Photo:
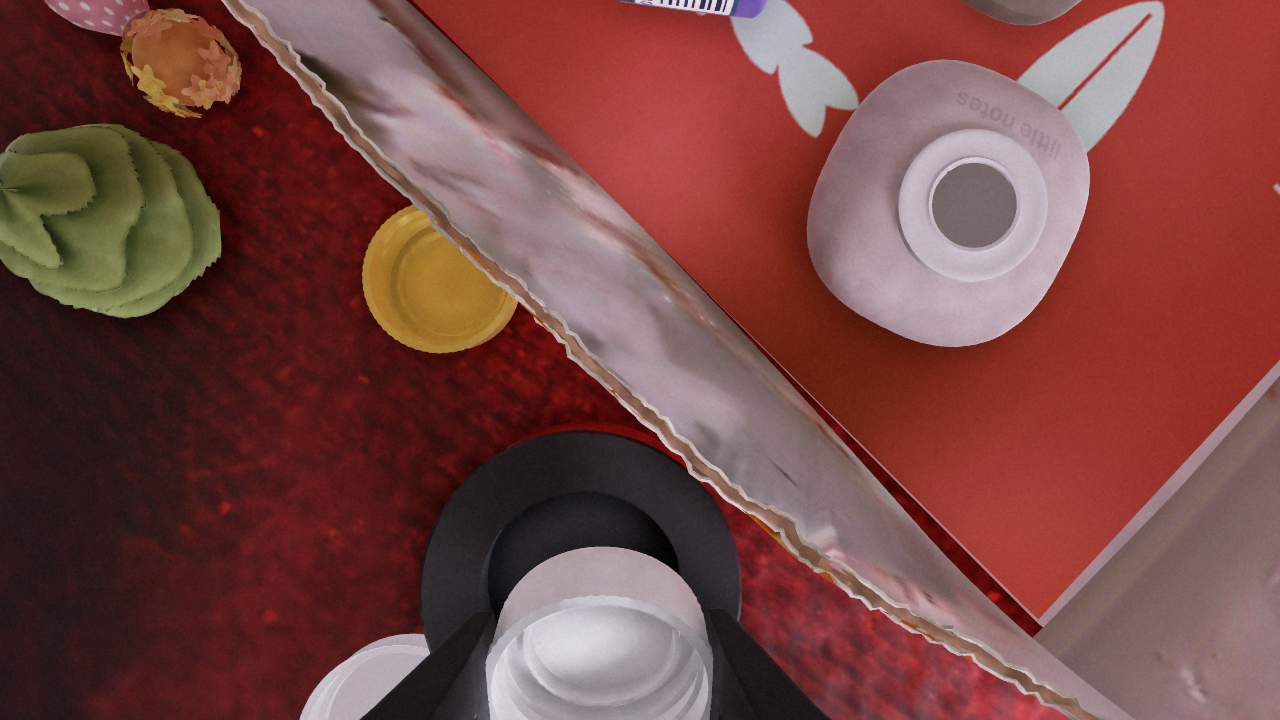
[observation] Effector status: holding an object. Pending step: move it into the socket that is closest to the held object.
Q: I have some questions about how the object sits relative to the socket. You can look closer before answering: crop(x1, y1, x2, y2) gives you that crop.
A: crop(270, 260, 730, 720)
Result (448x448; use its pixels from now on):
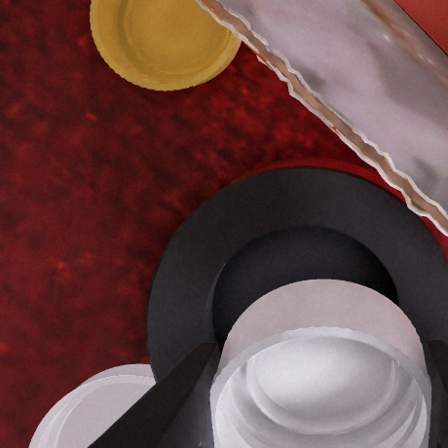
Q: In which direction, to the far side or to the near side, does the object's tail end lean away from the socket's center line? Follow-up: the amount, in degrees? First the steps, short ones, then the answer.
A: Leading end at [323, 357]
10 mm back along its center line: [322, 403]
If it were straight, that would be at [322, 381]
The difference has a component of 23.2 px to the far side
At about 6.52 px/mm, that's 23.2 / 6.52 = 3.6 mm
Its tail end leans asin(3.6 / 10) = 21° that way, so its leading end points to the near side
Final answer: 21 deg to the far side
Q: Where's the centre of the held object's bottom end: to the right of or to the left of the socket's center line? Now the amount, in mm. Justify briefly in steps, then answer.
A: Leading end at [323, 357], socket at [303, 323]
Gap along the axis ≈ 16.8 mm
Pushed straight in, it lands at [325, 325]
Its miss has a component of 22.4 px right
Scale that way ≈ 5.13 px/mm
Offset = 22.4 / 5.13 = 4.4 mm
Final answer: 4.4 mm right
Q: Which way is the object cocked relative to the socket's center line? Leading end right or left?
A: Left
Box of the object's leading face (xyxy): [225, 274, 420, 432]
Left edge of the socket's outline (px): [204, 313]
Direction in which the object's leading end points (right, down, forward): [-0.03, -0.34, 0.94]
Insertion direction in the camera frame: [-0.03, 0.02, 1.00]
